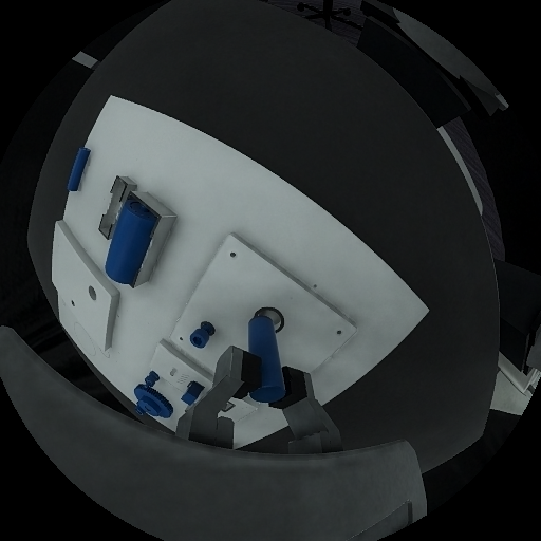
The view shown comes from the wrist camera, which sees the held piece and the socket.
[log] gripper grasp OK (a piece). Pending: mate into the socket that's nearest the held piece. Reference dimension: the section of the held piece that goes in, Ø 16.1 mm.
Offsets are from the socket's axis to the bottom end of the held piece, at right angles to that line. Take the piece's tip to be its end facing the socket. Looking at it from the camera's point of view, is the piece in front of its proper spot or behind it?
front
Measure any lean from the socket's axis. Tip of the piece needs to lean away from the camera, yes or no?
Yes
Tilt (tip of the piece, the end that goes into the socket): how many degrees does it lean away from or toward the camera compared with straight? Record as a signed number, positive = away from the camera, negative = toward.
-6°
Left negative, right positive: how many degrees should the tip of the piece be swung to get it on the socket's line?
15°
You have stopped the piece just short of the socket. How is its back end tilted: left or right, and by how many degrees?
Right, 15°
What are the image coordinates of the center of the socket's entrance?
(268, 320)
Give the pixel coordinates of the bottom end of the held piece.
(261, 324)
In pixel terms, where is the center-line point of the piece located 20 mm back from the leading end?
(262, 348)
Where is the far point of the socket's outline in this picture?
(265, 330)
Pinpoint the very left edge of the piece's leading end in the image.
(248, 322)
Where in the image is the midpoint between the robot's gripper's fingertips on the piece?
(265, 364)
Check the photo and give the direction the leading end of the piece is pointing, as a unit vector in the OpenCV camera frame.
[-0.09, -0.43, 0.90]
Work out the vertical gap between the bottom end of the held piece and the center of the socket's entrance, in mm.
14.1
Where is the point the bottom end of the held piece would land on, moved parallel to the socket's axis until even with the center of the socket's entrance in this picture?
(264, 314)
